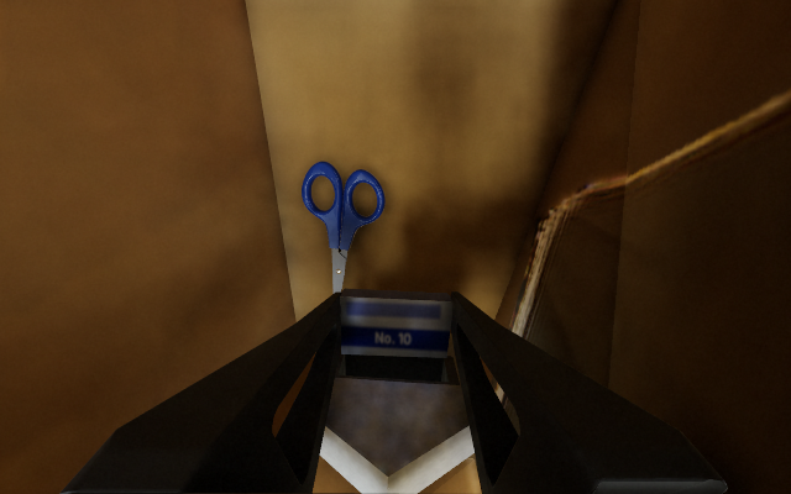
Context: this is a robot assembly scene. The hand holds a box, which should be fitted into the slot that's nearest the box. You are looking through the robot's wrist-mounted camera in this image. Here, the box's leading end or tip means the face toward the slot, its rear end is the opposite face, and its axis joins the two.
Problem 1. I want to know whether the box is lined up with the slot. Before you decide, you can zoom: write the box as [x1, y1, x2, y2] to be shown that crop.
[270, 230, 500, 460]
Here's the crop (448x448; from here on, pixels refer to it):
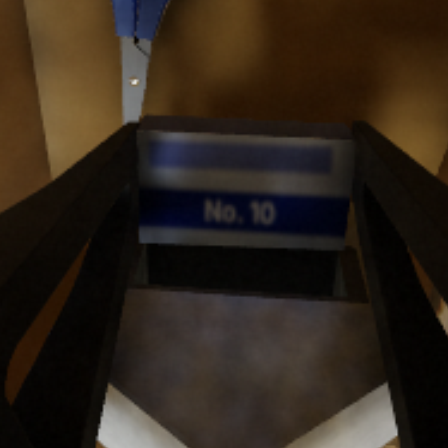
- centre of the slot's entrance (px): [240, 266]
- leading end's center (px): [241, 233]
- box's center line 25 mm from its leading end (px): [246, 136]
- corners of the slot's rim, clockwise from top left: [145, 238], [337, 249], [347, 297], [131, 285]
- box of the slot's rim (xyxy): [131, 238, 347, 297]
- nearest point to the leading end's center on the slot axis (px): [241, 239]
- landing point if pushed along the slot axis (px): [240, 259]
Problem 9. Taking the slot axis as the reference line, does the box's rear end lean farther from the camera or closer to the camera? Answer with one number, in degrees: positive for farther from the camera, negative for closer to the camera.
14
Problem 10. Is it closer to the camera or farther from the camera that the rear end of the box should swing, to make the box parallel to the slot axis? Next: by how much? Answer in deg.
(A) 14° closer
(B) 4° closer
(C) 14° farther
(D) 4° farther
A
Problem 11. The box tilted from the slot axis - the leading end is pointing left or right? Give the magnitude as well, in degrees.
0°
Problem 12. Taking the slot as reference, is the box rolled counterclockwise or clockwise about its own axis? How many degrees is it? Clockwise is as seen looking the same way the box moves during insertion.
counterclockwise, 2°
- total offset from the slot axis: 2.2 mm
